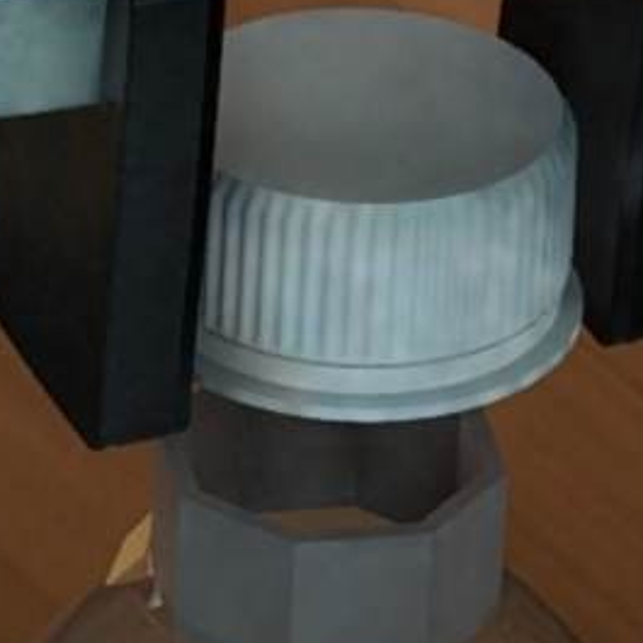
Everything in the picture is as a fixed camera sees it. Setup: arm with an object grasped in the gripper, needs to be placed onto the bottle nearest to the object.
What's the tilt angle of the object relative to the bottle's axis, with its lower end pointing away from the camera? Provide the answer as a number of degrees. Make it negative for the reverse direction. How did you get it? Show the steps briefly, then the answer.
Lower end at (355, 306)
10 mm back along its center line: (360, 177)
If it were straight, that would be at (361, 179)
The difference has a component of 1.8 px away from the camera
At about 7.72 px/mm, that's 1.8 / 7.72 = 0.2 mm
Its top leans asin(0.2 / 10) = 1° that way, so its lower end points towards the camera
So: -1

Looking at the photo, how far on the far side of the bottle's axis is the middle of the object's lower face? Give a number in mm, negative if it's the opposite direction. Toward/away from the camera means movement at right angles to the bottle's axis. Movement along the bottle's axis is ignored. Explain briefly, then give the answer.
Lower end at (355, 306), bottle at (331, 446)
Gap along the axis ≈ 13.3 mm
Pushed straight on, it lands at (346, 471)
Its miss has a component of 24.0 px towards the camera
Scale that way ≈ 7.98 px/mm
Offset = 24.0 / 7.98 = 3.0 mm
So: -3.0

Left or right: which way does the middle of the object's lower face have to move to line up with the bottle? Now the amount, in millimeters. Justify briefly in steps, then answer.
Lower end at (355, 306), bottle at (331, 446)
Gap along the axis ≈ 13.3 mm
Pushed straight on, it lands at (346, 471)
Its miss has a component of 16.8 px right
Scale that way ≈ 14.65 px/mm
Offset = 16.8 / 14.65 = 1.1 mm
So: Left, 1.1 mm

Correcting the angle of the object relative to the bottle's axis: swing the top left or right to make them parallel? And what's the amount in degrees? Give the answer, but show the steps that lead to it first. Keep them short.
Lower end at (355, 306)
10 mm back along its center line: (360, 177)
If it were straight, that would be at (361, 179)
The difference has a component of 1.6 px left
At about 14.99 px/mm, that's 1.6 / 14.99 = 0.1 mm
Its top leans asin(0.1 / 10) = 1° that way, so its lower end points right
So: Right, 1 deg

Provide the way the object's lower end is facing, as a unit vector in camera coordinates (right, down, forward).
[-0.03, 0.88, 0.48]
